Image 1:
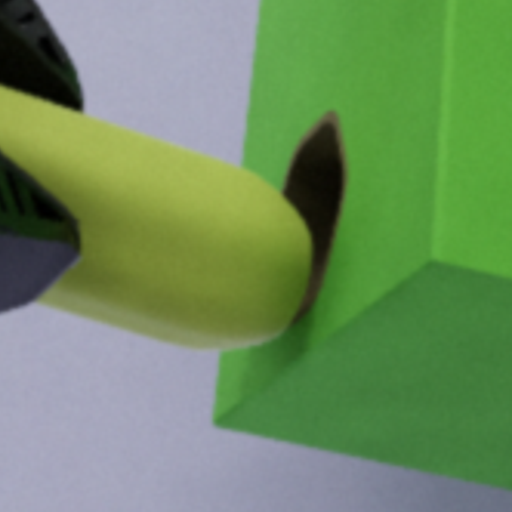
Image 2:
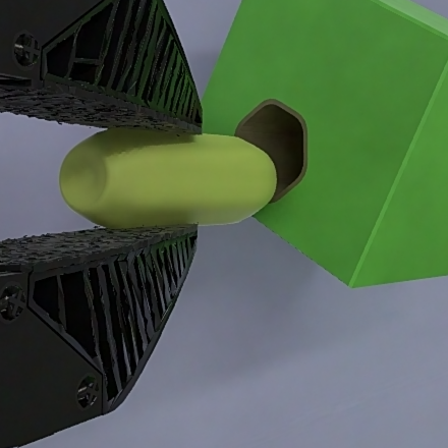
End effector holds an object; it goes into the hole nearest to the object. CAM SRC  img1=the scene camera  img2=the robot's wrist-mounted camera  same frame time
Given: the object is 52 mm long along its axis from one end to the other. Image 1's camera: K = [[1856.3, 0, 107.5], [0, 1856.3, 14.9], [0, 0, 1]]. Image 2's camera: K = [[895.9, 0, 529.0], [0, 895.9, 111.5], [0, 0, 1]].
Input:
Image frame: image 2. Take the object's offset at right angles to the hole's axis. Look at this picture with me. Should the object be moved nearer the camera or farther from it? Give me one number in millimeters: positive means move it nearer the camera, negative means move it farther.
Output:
+2.6 mm
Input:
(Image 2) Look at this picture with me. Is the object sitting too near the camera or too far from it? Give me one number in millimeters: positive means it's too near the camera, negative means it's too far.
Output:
-2.6 mm
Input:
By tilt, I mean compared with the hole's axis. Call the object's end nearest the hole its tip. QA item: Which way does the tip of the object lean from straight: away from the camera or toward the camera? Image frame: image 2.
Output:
The tip leans 7° away from the camera.
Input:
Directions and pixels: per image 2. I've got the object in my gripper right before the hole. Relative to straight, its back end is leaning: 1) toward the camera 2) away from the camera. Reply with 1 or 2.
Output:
1
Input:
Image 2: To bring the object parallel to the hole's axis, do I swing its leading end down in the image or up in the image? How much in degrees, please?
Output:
0°
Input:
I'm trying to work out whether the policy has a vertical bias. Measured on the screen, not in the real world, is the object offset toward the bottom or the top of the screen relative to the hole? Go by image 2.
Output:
Bottom
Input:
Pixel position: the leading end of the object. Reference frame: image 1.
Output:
(286, 281)
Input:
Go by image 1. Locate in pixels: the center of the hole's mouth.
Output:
(304, 221)
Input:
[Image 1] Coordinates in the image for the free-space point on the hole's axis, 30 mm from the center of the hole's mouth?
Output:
(50, 161)
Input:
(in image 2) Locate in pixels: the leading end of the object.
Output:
(254, 180)
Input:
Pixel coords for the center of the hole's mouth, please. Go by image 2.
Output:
(269, 150)
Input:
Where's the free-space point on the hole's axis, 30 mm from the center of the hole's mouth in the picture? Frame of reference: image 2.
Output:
(172, 143)
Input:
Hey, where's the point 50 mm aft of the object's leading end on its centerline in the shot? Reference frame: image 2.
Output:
(93, 177)
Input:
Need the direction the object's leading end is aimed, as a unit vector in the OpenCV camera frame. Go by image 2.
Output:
[0.34, 0.08, 0.94]
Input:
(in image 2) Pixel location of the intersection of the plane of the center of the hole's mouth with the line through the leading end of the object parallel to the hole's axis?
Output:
(259, 180)
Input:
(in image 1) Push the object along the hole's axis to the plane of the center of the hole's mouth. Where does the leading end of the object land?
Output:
(300, 285)
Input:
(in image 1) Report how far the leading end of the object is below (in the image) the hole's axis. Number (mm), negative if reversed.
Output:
7.0
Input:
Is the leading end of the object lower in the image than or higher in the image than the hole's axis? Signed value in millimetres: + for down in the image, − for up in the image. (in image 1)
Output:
7.0
